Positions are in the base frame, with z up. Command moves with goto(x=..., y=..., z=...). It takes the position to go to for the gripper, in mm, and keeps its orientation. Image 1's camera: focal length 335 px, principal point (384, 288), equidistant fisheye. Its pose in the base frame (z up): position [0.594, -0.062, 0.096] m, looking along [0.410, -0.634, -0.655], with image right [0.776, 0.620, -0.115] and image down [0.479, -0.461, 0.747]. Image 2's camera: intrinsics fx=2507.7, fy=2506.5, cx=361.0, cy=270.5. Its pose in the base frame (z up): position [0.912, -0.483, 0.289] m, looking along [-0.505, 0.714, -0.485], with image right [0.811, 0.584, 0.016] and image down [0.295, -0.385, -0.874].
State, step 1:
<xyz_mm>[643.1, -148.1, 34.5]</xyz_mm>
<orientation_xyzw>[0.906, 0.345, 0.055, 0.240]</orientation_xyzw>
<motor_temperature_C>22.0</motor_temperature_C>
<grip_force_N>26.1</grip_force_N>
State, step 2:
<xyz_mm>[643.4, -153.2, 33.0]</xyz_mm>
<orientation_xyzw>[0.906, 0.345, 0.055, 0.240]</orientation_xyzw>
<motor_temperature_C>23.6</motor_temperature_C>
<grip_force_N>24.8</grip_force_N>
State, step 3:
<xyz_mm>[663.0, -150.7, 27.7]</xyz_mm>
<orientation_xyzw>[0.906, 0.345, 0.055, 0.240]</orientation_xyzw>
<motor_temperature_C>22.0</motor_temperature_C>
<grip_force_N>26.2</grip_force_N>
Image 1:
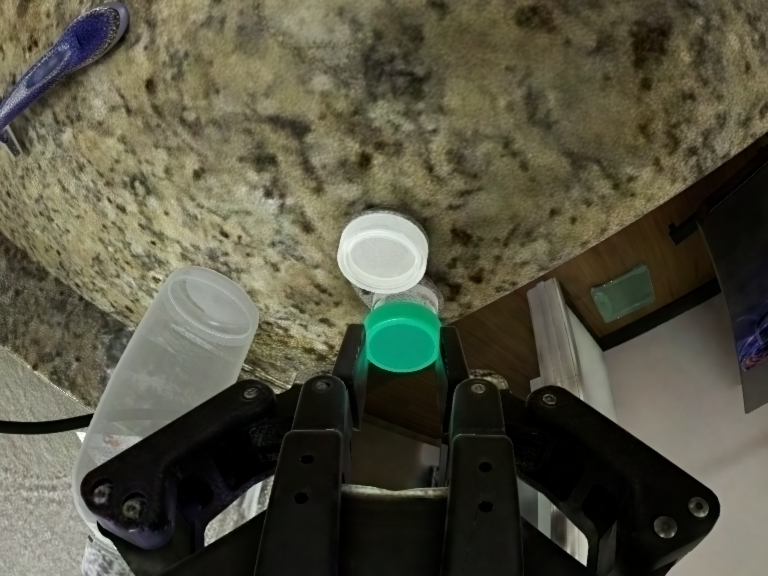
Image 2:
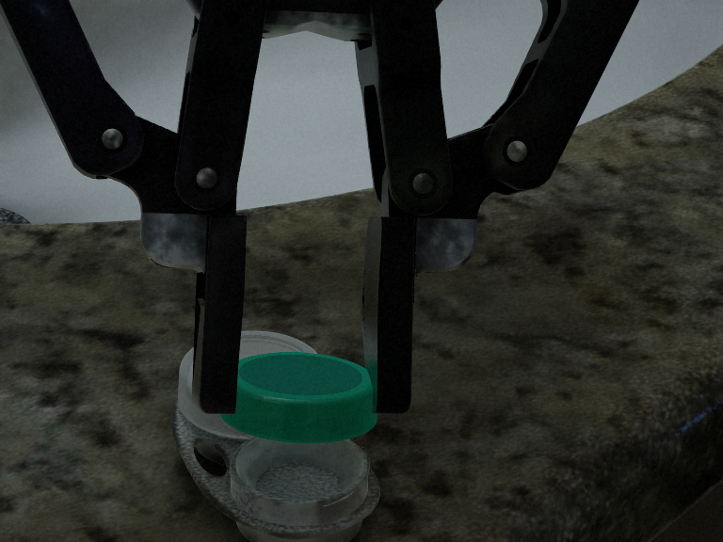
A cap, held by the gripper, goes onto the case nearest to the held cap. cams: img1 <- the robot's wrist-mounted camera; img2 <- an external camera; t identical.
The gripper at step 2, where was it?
[643.4, -153.2, 33.0]
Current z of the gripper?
27.7 mm
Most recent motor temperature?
22.0 C
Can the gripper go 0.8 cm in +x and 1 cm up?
goto(x=671.0, y=-150.7, z=37.7)
